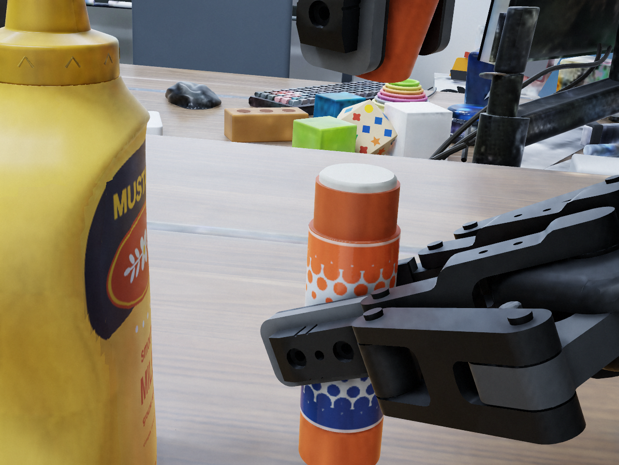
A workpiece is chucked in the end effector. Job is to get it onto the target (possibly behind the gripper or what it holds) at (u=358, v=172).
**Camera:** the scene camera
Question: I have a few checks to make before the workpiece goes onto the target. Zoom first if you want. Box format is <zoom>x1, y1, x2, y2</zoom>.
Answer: <zoom>240, 0, 510, 270</zoom>
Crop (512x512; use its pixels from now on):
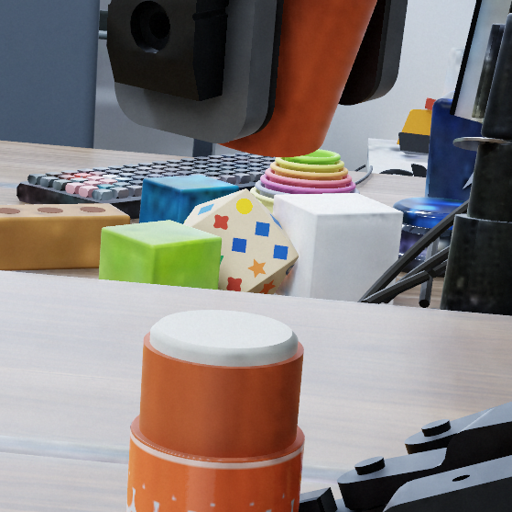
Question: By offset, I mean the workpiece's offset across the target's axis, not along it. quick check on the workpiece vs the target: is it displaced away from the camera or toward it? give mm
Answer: toward the camera, 1.2 mm
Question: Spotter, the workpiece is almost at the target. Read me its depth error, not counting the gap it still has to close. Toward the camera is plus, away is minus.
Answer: +1.2 mm
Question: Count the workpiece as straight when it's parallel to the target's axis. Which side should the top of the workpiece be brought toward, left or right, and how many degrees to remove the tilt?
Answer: Left, 14.0°
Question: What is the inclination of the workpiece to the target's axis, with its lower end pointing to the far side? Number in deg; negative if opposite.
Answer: 15.0
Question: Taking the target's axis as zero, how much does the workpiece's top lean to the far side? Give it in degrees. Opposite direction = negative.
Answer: -15.0
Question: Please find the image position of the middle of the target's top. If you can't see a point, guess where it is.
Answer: (225, 327)
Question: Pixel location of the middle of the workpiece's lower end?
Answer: (235, 110)
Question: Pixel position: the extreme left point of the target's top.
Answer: (151, 322)
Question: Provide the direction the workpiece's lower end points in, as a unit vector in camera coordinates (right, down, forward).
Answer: [-0.27, 0.78, 0.57]
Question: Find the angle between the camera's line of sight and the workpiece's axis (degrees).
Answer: 68.0
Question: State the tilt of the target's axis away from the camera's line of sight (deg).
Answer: 74.4
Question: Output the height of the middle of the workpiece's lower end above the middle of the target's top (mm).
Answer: 33.0
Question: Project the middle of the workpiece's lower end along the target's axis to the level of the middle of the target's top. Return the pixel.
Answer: (218, 329)
